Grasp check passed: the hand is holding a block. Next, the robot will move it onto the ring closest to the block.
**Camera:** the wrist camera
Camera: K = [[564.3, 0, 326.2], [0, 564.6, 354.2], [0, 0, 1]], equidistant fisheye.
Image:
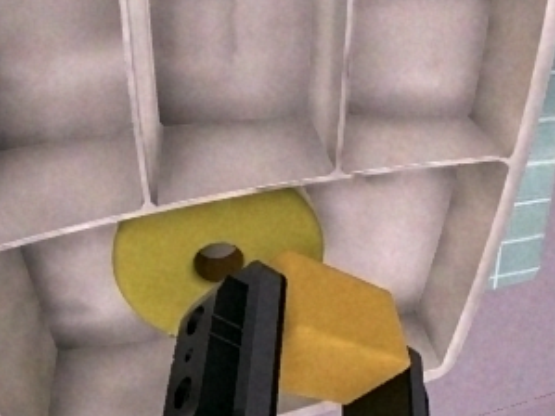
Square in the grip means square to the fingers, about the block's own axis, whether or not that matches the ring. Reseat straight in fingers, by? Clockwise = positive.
+2°
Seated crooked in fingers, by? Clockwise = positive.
-2°
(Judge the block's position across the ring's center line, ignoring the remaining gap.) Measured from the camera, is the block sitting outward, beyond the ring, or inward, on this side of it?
Inward
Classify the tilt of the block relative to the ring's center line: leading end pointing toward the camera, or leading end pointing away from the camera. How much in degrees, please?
toward, 14 deg
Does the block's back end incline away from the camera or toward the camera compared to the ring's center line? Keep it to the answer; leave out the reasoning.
away
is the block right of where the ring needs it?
yes
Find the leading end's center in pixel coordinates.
(310, 294)
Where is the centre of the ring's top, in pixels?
(219, 267)
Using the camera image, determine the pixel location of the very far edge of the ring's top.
(237, 340)
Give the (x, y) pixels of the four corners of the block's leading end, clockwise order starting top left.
(222, 300), (283, 243), (393, 289), (331, 334)
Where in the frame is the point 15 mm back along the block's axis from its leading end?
(320, 346)
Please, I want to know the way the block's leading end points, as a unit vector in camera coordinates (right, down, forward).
[-0.17, -0.87, 0.47]
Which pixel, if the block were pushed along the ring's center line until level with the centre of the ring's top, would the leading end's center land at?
(289, 221)
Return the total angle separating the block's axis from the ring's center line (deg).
14 deg
